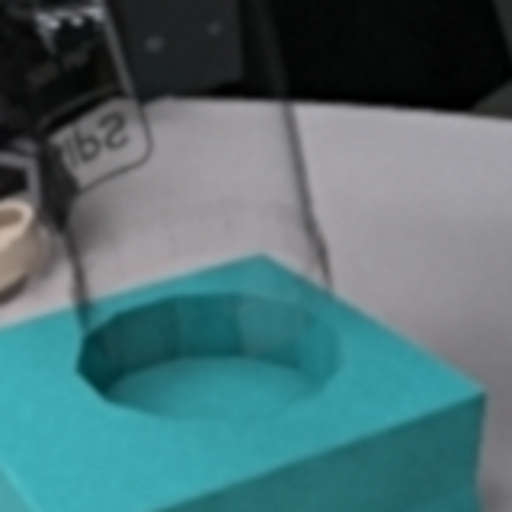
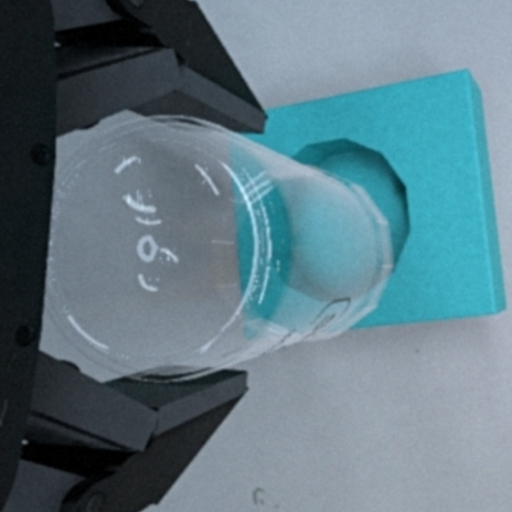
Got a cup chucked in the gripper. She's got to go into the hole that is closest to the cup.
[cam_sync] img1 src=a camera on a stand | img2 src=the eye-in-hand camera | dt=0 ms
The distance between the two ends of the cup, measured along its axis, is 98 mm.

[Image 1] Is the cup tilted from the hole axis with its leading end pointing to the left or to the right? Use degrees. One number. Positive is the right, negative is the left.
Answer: 7

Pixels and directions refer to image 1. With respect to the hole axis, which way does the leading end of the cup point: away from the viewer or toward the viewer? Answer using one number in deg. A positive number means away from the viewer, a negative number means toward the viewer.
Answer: 3

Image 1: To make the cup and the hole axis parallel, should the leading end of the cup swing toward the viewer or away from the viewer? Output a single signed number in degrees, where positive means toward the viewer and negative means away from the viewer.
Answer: 3

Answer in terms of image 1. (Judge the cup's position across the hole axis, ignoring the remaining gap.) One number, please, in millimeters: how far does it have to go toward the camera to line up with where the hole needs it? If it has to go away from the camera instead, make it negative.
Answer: +17.7 mm

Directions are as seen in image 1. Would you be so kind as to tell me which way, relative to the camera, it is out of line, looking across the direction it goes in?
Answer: Away from the camera
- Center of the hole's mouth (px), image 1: (209, 349)
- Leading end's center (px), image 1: (206, 303)
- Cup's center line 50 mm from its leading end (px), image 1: (168, 143)
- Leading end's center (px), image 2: (311, 254)
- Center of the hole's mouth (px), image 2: (332, 219)
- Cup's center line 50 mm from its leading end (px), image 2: (251, 251)
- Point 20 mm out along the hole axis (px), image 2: (308, 215)
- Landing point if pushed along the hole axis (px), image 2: (318, 254)
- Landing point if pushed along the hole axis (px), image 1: (208, 321)

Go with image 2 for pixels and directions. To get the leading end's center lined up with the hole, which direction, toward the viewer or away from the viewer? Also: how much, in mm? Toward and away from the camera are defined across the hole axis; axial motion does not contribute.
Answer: Toward, 4.9 mm

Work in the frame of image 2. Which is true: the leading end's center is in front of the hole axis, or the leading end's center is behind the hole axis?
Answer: Behind

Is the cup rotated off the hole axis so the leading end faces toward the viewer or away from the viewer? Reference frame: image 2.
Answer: Away

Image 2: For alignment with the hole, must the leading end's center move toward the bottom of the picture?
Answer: No

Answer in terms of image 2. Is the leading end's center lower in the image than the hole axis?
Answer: Yes
